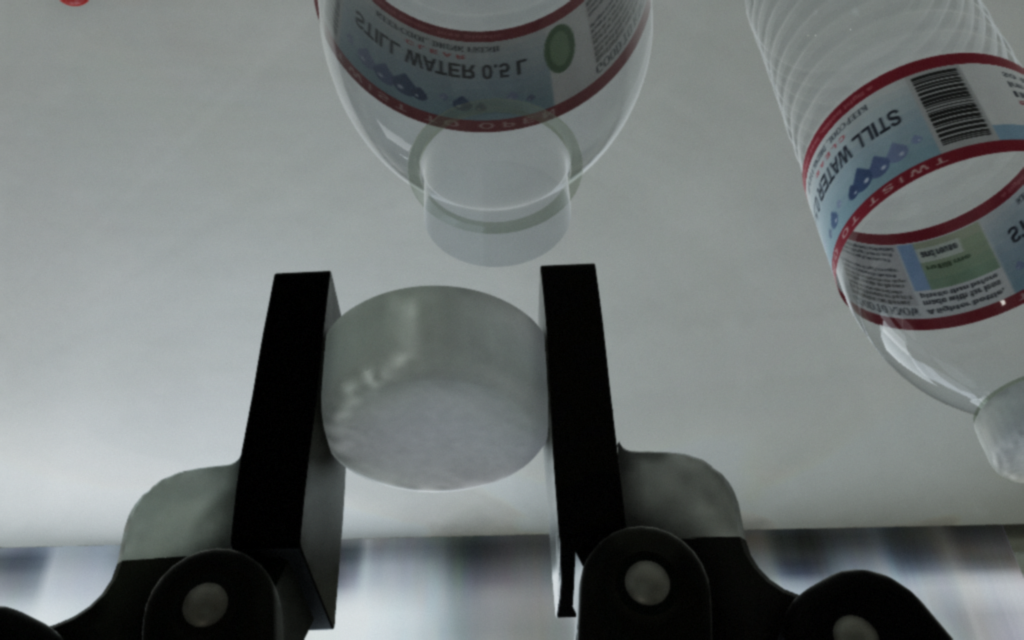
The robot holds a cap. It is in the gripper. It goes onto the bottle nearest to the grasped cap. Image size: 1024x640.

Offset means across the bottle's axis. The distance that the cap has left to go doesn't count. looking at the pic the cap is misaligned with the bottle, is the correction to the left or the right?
to the right
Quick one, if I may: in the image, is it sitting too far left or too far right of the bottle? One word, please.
left
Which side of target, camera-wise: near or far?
Near.
